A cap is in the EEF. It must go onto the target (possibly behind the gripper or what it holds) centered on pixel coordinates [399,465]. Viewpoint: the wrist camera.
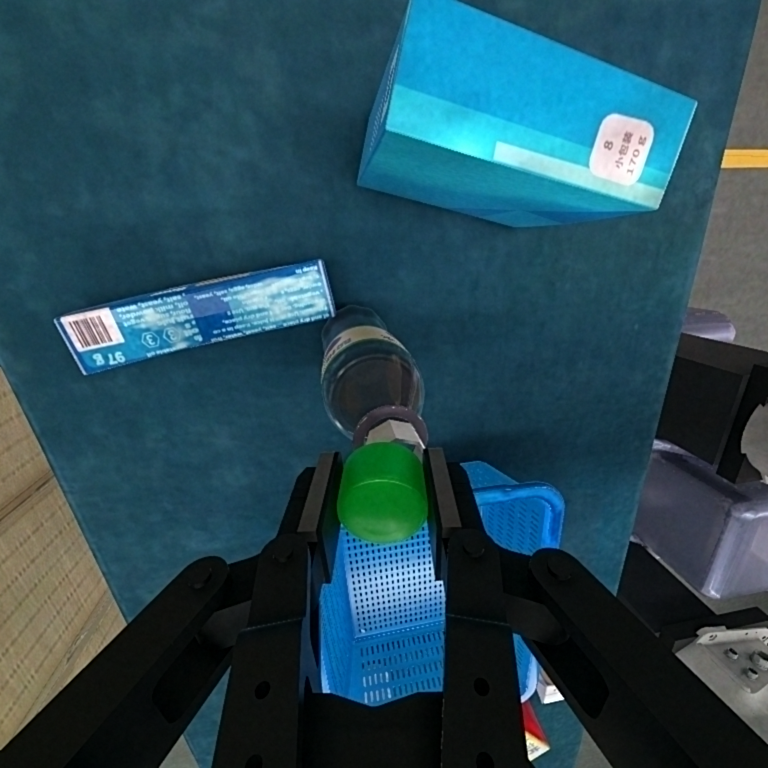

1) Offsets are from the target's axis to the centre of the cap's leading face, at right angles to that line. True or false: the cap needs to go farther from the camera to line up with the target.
True
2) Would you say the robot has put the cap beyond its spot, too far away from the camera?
No
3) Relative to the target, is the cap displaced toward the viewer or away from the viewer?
Toward the viewer
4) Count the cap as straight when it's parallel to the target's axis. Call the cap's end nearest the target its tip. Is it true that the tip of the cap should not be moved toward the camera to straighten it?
Yes
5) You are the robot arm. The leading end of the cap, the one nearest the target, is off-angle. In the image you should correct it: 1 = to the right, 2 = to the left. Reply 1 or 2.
2
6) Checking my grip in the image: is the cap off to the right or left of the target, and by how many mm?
Left, 7 mm
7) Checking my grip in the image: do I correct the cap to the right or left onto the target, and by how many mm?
Right, 7 mm
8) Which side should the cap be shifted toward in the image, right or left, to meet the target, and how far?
Right, 7 mm
